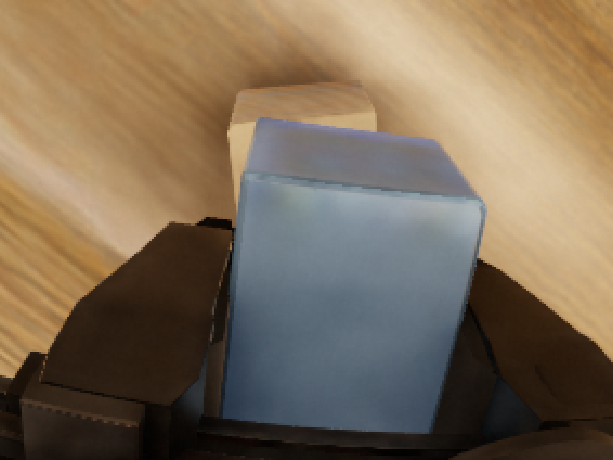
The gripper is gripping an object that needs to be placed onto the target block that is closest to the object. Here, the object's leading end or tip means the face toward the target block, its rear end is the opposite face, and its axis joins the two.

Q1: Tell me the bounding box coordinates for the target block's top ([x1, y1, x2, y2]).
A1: [225, 110, 385, 375]
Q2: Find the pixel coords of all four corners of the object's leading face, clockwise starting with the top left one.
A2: (256, 115), (443, 137), (381, 436), (222, 421)
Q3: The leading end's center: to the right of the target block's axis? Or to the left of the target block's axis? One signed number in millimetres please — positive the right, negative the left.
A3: 1.9
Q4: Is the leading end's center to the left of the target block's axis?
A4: No
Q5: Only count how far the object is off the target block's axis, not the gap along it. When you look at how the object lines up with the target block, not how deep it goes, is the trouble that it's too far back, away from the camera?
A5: No
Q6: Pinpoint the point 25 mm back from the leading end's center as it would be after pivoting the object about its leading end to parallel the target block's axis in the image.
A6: (334, 382)
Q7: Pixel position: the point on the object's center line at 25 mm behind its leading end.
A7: (331, 377)
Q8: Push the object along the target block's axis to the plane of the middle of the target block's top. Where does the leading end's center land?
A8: (318, 233)
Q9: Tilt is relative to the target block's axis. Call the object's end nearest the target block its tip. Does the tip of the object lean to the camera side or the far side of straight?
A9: It leans to the far side, by 2°.
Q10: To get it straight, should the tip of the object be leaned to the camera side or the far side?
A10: Lean it 2° to the camera side.
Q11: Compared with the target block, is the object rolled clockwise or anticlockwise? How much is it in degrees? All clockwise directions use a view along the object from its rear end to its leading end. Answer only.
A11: Clockwise, 11°
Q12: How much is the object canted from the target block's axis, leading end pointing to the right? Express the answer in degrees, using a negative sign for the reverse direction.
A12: 1
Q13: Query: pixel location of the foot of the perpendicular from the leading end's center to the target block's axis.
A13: (316, 321)
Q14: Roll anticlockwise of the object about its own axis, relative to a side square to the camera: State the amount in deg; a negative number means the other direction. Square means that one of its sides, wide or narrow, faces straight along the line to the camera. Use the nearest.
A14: -12
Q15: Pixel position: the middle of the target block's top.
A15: (311, 255)
